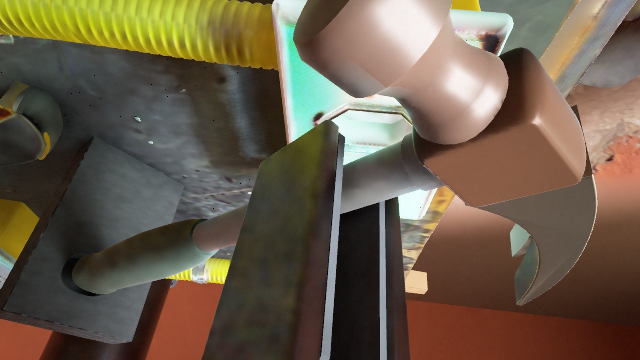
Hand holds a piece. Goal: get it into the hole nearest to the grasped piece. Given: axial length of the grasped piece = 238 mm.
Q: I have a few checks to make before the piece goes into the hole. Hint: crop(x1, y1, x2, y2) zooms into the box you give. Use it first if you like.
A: crop(30, 190, 200, 360)
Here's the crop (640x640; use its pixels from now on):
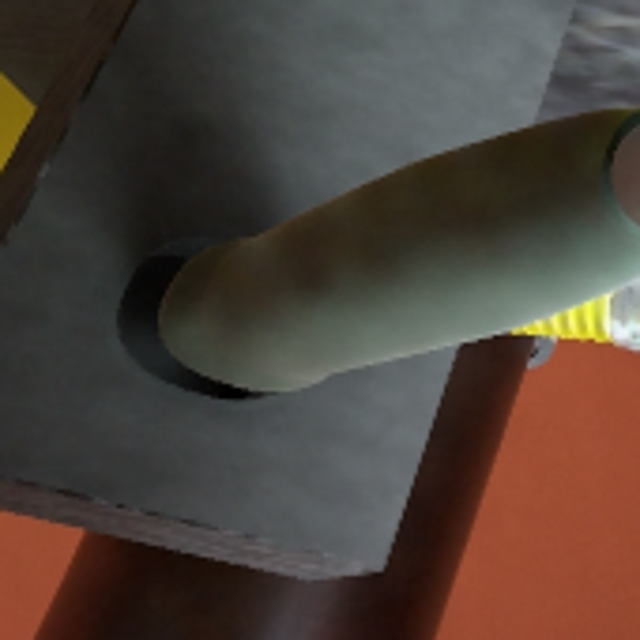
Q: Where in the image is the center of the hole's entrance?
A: [223, 318]
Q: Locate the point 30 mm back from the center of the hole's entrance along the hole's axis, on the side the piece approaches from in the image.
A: [314, 285]
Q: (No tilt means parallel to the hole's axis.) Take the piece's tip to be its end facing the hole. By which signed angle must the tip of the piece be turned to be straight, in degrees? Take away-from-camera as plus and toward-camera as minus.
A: -7°
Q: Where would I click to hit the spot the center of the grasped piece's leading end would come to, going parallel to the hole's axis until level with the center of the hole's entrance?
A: [225, 328]
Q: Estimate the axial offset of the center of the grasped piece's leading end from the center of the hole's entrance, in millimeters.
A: 8.9 mm
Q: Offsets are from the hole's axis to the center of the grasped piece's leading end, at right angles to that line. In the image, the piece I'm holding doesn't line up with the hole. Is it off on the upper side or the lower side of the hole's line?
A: lower
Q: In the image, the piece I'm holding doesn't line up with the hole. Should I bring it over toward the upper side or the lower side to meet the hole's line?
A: upper
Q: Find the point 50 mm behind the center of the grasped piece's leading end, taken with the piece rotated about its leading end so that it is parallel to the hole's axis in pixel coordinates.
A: [420, 258]
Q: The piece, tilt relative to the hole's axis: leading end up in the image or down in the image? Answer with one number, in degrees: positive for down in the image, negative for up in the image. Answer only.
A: 0
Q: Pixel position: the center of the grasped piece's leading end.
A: [251, 319]
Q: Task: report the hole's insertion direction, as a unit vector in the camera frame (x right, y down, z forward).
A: [-0.77, 0.30, 0.57]
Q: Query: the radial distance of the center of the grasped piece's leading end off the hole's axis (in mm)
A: 1.5 mm
